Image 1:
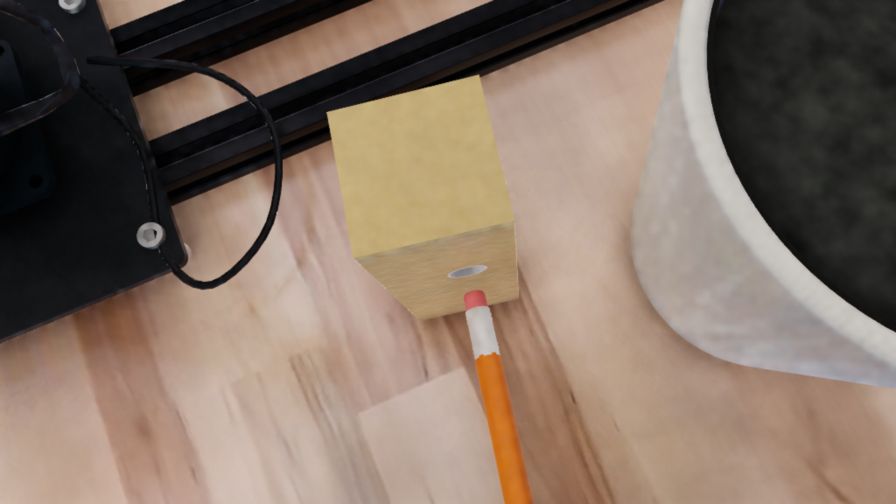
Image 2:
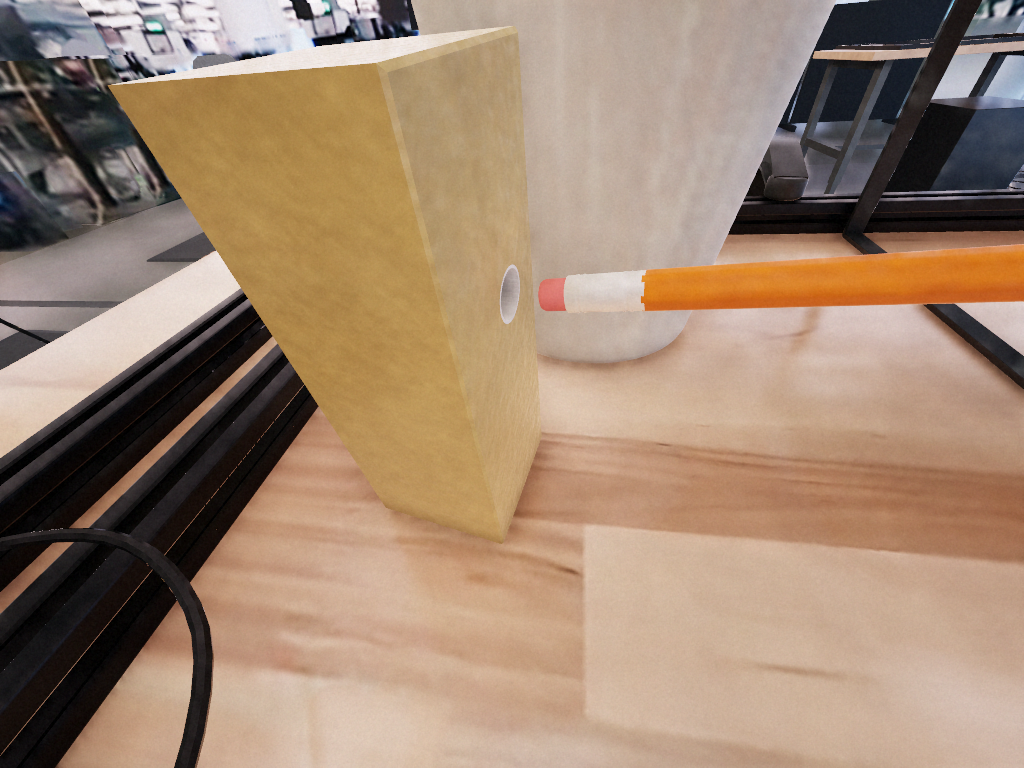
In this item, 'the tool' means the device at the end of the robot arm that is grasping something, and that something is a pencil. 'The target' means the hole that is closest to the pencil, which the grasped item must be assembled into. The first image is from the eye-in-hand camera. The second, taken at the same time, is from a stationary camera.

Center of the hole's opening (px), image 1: (467, 271)
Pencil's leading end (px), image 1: (473, 292)
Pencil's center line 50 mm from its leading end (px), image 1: (512, 472)
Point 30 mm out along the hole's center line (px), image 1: (490, 374)
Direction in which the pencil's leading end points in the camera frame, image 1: [-0.18, -0.89, 0.41]
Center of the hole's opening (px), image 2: (510, 294)
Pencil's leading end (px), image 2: (541, 295)
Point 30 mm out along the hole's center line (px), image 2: (667, 312)
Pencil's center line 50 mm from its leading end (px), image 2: (869, 280)
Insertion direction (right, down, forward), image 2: [-0.94, -0.17, 0.29]
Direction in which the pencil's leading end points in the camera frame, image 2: [-0.91, -0.05, 0.41]
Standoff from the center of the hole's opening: 7 mm
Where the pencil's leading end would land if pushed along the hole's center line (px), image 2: (510, 292)
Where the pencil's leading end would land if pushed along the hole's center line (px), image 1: (468, 271)
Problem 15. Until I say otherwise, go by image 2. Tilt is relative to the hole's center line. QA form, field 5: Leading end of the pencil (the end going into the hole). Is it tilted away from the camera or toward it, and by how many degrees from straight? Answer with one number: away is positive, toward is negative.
5.6°
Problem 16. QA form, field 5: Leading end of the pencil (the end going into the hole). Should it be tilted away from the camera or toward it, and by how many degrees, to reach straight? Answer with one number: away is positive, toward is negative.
-5.6°
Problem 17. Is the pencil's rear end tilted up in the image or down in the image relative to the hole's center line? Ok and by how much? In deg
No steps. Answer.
Up, 8.2°
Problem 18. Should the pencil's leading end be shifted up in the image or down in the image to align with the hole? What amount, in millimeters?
Down, 1 mm
